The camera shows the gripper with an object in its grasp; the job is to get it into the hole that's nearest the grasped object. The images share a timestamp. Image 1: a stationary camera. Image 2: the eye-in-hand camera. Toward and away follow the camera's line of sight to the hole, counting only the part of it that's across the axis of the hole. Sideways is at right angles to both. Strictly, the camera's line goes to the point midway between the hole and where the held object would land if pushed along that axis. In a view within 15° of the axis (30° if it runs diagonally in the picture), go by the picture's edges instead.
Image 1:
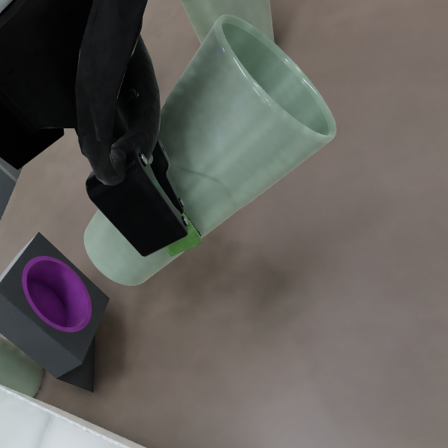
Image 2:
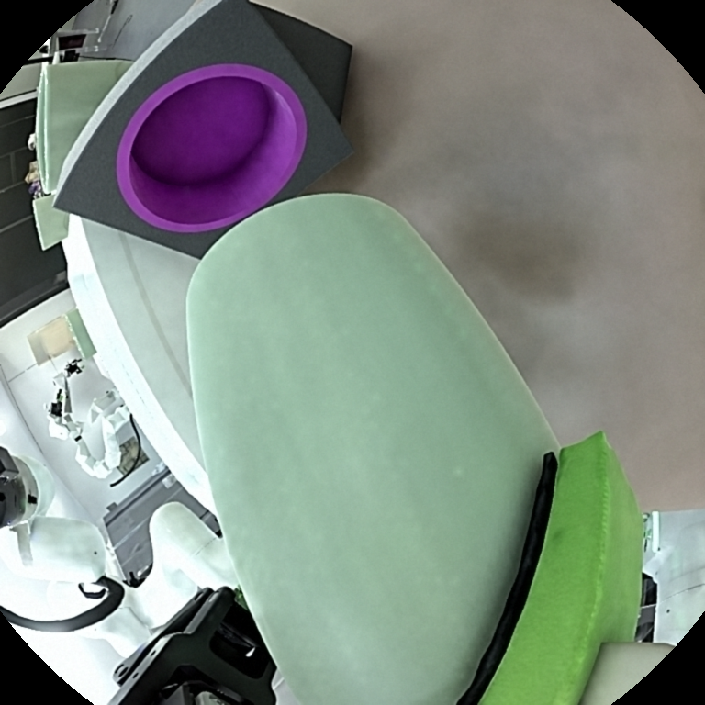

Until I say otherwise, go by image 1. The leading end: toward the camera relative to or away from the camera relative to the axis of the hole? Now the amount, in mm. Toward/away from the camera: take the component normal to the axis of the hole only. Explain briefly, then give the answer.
Image 1: leading end at x=117, y=253, hole at x=58, y=293
Image 2: leading end at x=305, y=287, hole at x=216, y=157
Let g be the gap along the axis, d the offset away from image 1's camera, and s the offset downward in image 1
s ≈ 4.5 mm
In image 1 it looks 59.3 mm out along the axis: 0.75 g + 0.66 d = 59.3
In image 2 it looks 5.1 mm across the axis (right is positive): 0.99 d + 0.12 s = 5.1
Solving: g = 75.0 mm, d = 4.6 mm
Final answer: away, 4.6 mm
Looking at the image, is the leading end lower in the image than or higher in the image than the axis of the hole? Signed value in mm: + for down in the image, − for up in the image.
4.5
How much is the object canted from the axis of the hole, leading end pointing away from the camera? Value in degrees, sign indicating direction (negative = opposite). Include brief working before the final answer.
Leading end at x=117, y=253
50 mm back along its center line: x=154, y=213
If it were straight, that would be at x=162, y=217
The difference has a component of 3.4 px toward the camera
At about 0.58 px/mm, that's 3.4 / 0.58 = 5.9 mm
Its rear end leans asin(5.9 / 50) = 7° that way, so its leading end points away from the camera
Final answer: 7
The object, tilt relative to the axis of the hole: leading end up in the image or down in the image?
down
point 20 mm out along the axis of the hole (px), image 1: x=71, y=282
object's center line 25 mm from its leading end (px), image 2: x=337, y=366
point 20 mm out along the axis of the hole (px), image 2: x=228, y=181
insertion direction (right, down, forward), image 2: [-0.50, -0.83, 0.23]
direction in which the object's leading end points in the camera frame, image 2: [-0.38, -0.86, 0.34]
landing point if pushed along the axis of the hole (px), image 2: x=230, y=158
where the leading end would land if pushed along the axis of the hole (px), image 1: x=64, y=294
